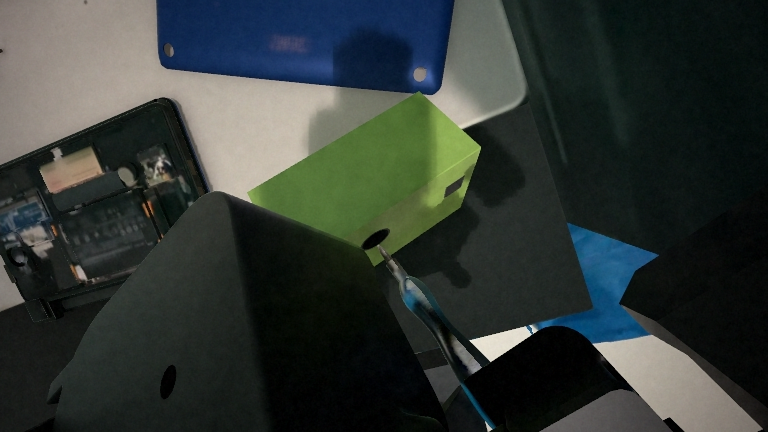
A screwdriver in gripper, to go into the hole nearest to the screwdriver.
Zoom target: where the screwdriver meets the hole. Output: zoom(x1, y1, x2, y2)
zoom(340, 220, 490, 370)
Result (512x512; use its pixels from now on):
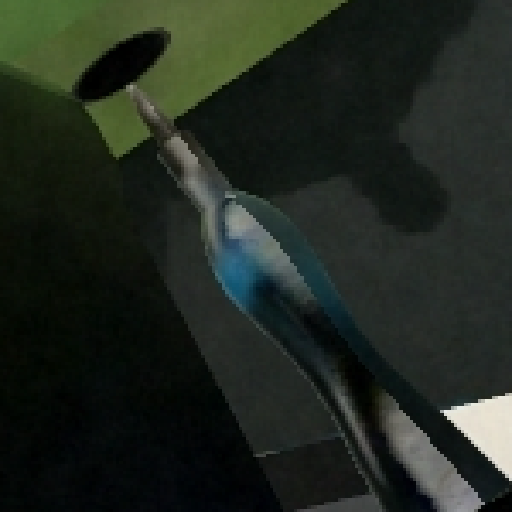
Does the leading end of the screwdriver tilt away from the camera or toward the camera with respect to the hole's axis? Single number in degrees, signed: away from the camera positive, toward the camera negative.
-5
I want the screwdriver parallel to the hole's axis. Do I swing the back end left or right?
left
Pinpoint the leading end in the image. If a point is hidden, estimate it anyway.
(129, 85)
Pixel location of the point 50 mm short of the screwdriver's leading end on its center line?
(332, 355)
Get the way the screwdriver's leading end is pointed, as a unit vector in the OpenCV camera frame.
[-0.59, -0.74, 0.31]
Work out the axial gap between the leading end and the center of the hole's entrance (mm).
2.7 mm
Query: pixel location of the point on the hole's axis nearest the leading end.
(130, 80)
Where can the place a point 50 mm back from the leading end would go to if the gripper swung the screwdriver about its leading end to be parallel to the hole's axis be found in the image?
(324, 364)
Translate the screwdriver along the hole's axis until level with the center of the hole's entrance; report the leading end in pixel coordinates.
(120, 73)
